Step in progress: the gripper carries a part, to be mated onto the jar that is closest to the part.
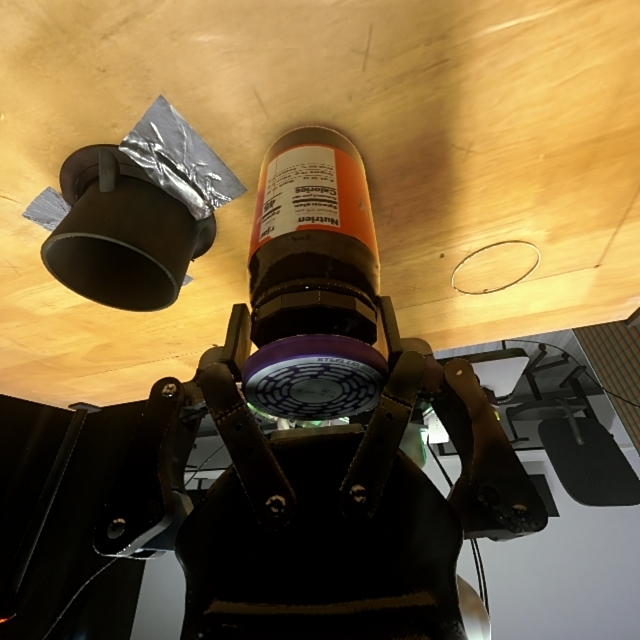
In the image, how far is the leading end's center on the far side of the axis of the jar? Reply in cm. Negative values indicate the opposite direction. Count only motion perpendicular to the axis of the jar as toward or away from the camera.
0.59
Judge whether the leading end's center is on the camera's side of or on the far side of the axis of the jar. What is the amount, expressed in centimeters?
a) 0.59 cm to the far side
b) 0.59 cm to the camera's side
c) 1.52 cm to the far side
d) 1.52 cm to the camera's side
a
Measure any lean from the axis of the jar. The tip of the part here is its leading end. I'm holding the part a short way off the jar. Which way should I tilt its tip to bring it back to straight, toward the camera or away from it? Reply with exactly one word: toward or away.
toward
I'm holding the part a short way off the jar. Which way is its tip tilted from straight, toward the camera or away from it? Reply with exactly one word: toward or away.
away
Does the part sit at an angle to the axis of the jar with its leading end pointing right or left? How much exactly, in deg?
1 deg left
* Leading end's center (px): (315, 376)
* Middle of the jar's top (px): (314, 340)
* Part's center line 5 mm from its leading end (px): (315, 386)
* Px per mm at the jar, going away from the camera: 1.0
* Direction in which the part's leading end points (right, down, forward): [-0.04, -0.77, 0.64]
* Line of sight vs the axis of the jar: 62 deg
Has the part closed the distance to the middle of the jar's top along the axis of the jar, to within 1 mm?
No
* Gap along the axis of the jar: 1.60 cm
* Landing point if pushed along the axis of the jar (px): (315, 345)
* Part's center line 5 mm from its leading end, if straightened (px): (315, 387)
